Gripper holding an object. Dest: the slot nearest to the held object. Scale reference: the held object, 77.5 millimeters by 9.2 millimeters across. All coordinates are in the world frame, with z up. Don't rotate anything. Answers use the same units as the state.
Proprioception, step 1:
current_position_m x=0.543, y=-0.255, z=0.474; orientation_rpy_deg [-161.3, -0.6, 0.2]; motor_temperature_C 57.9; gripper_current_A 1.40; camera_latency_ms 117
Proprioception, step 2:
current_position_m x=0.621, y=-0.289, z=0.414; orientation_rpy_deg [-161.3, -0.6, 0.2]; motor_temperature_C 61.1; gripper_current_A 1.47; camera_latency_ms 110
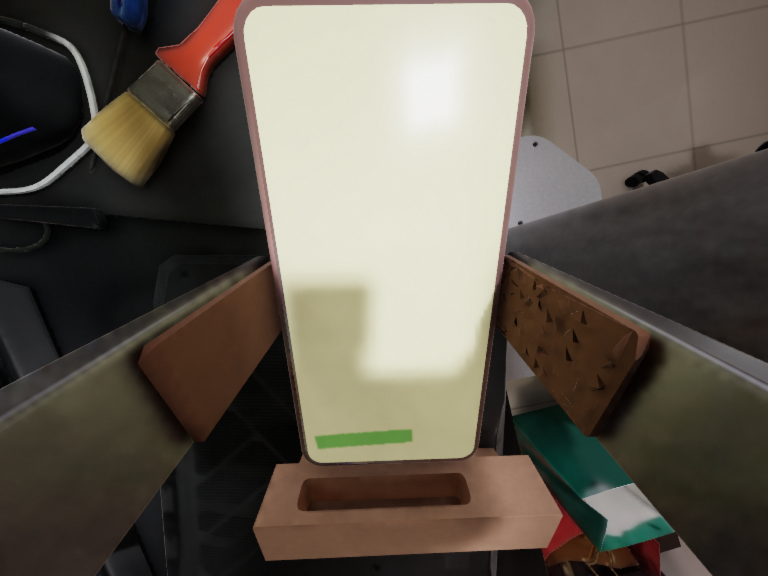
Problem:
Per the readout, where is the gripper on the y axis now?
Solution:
-0.289
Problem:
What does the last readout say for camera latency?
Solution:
110 ms
